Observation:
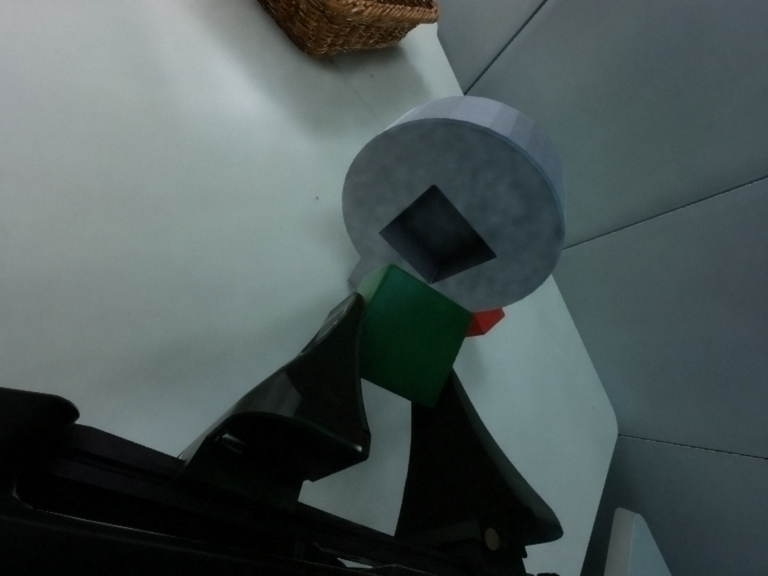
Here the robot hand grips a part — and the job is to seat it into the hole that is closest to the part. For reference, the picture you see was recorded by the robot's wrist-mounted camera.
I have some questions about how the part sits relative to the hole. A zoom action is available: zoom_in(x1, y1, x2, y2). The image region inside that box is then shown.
zoom_in(310, 70, 610, 370)
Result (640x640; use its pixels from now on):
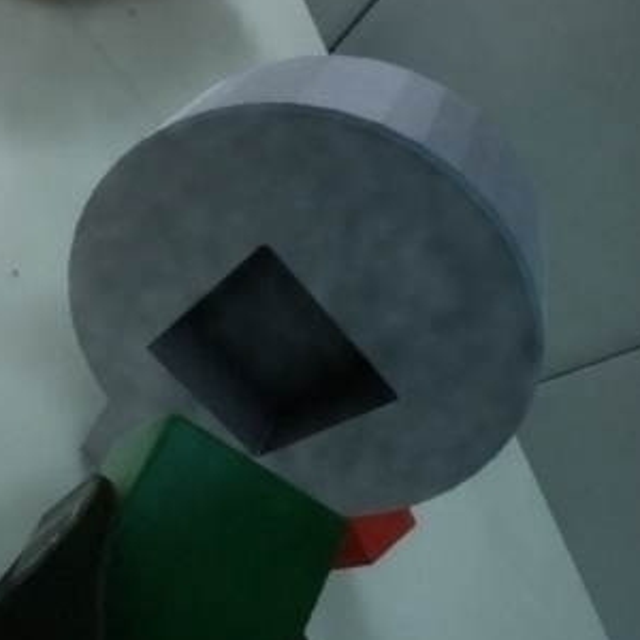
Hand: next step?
Tilt the part's tail end 22.0° toward the viewer, pivoting on its leading end. Roll it 5.3° clockwise, as seen from its tail end. Move the part 3.7 mm to the left and 9.1 mm toward the viewer. Then guide it straight in.
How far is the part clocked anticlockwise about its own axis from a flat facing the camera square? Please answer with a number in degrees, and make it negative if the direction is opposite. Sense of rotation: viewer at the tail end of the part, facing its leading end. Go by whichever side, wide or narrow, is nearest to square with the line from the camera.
-21.1
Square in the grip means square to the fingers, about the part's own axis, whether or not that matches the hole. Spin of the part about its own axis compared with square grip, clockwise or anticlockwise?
anticlockwise
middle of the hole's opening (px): (260, 370)
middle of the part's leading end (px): (220, 472)
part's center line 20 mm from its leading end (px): (186, 541)
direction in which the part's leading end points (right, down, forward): [0.46, -0.87, 0.20]
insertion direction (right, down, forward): [0.45, -0.71, 0.55]
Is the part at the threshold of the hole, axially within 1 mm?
no
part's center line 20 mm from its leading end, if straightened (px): (189, 532)
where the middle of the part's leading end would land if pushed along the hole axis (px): (260, 397)
